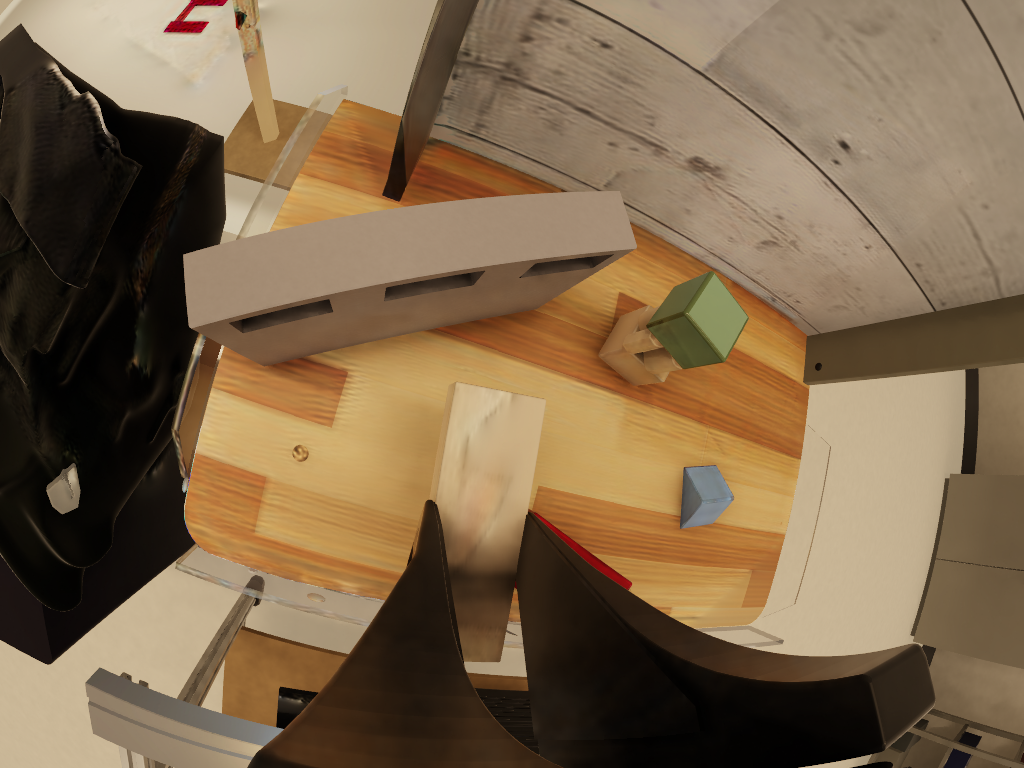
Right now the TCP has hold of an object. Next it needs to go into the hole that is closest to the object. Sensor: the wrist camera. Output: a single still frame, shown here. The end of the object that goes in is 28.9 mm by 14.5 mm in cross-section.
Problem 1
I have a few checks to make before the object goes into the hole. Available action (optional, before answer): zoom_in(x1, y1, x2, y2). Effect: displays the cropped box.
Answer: zoom_in(260, 160, 850, 750)
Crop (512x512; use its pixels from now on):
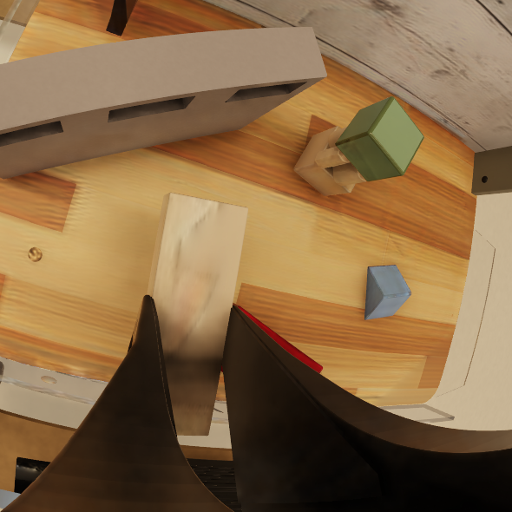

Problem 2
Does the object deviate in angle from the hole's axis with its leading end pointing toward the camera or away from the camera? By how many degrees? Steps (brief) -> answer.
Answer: If it were straight, the object would be seen about 91° from end-on
It's seen about 85° from end-on
Its back end leans 91 - 85 = 6° toward the camera, so its leading end points away from the camera
Answer: away, 6°

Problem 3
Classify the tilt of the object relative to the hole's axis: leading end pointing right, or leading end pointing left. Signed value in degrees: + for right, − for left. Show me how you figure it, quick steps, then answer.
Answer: Leading end at x=205, y=200
50 mm back along its center line: x=182, y=334
If it were straight, that would be at x=236, y=328
The difference has a component of 53.5 px left
At about 2.69 px/mm, that's 53.5 / 2.69 = 19.9 mm
Its back end leans asin(19.9 / 50) = 23° that way, so its leading end points right
Answer: +23

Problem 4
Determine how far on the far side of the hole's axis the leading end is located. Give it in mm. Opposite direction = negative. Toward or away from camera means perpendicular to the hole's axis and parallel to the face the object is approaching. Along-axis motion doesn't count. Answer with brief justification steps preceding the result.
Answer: Leading end at x=205, y=200, hole at x=150, y=109
Gap along the axis ≈ 36.6 mm
Pushed straight in, it lands at x=182, y=104
Its miss has a component of 2.4 px away from the camera
Scale that way ≈ 0.67 px/mm
Offset = 2.4 / 0.67 = 3.6 mm
Answer: +3.6

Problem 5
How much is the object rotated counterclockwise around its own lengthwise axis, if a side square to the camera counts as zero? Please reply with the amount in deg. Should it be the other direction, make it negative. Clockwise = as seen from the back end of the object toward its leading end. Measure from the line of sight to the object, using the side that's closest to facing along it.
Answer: -14

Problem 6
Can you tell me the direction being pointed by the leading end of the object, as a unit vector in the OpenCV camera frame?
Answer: [0.17, -0.98, 0.11]
